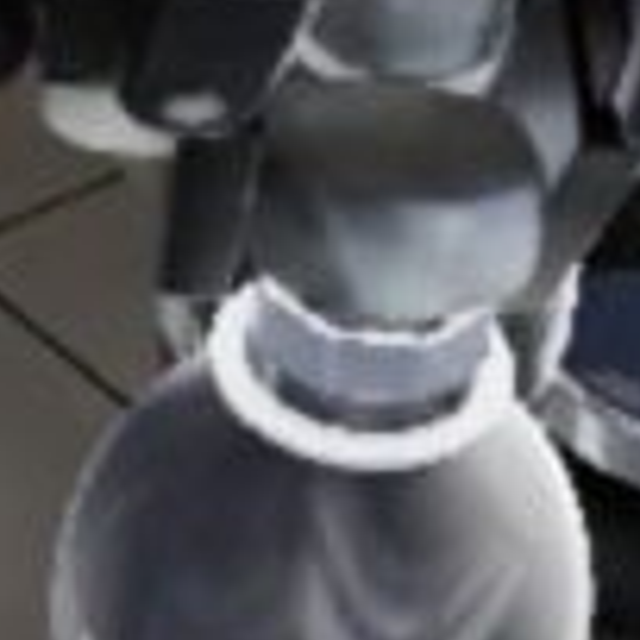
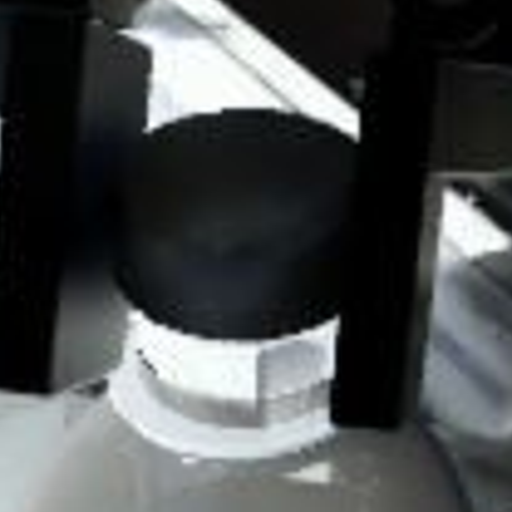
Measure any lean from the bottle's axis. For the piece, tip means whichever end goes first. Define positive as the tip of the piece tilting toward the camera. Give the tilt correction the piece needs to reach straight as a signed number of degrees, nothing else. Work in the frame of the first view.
-8

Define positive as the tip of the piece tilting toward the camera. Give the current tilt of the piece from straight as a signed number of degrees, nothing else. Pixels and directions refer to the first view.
8

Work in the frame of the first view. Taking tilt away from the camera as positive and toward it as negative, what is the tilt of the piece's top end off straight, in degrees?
+8°
